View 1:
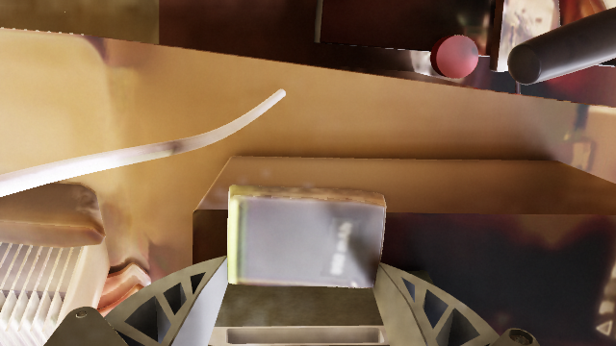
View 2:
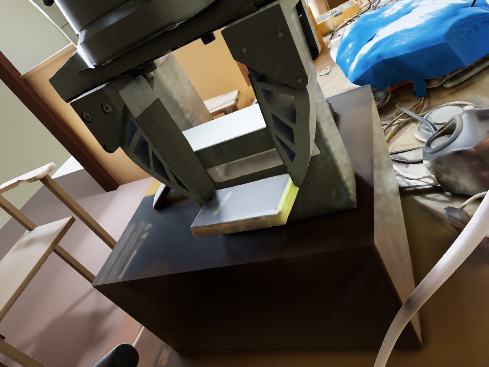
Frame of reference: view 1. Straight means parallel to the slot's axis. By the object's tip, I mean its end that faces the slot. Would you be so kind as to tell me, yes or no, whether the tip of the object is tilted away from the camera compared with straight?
Yes
